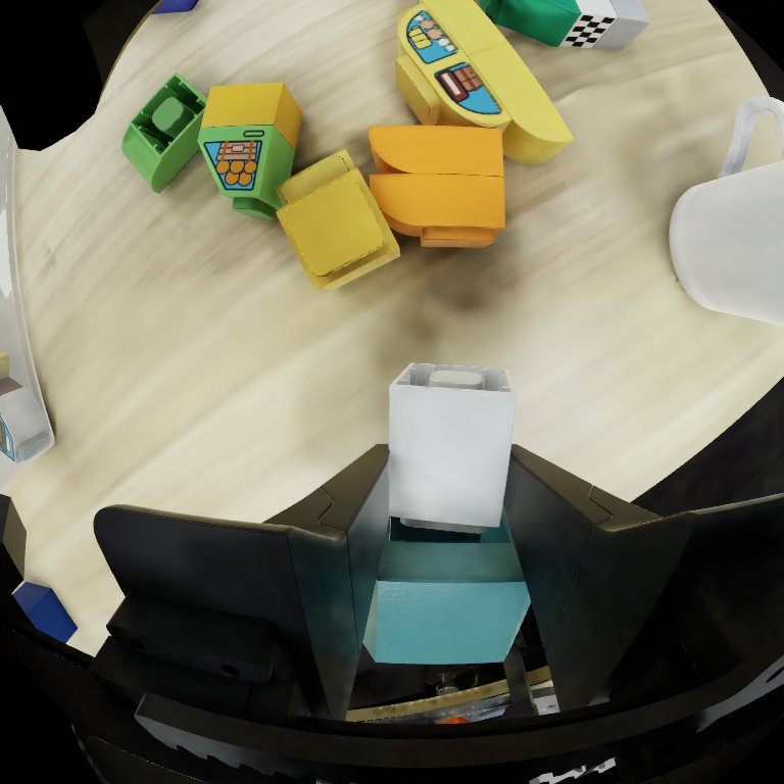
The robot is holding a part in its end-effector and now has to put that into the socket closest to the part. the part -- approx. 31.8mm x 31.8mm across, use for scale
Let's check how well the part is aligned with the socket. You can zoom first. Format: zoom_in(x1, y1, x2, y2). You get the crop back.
zoom_in(310, 330, 570, 590)
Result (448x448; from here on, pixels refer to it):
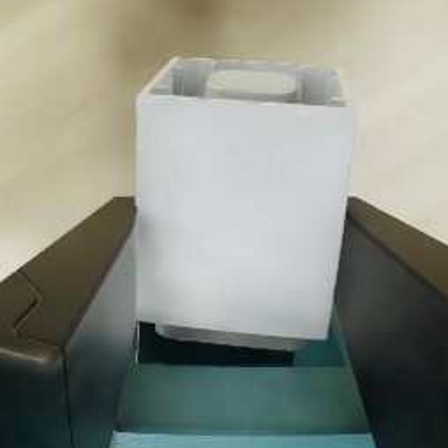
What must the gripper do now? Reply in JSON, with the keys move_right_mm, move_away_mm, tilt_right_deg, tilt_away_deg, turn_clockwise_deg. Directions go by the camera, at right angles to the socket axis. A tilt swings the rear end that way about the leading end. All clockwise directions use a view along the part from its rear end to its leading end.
{"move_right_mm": -0.3, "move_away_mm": 0.2, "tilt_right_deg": 2, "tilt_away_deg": 0, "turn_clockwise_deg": -11}
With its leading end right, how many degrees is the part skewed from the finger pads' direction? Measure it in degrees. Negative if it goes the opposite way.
-0.9
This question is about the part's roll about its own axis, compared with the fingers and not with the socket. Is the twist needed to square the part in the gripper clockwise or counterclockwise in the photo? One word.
counterclockwise
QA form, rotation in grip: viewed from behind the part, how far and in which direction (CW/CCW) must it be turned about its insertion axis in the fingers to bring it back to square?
10.2° CCW
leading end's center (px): [236, 307]
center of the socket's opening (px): [234, 310]
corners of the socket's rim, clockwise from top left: [142, 262], [308, 268], [346, 366], [135, 363]
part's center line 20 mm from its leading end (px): [244, 209]
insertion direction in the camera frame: [-0.04, 0.96, 0.27]
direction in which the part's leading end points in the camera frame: [-0.02, 0.97, 0.26]
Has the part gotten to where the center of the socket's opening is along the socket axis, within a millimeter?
yes
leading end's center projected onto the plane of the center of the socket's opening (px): [235, 311]
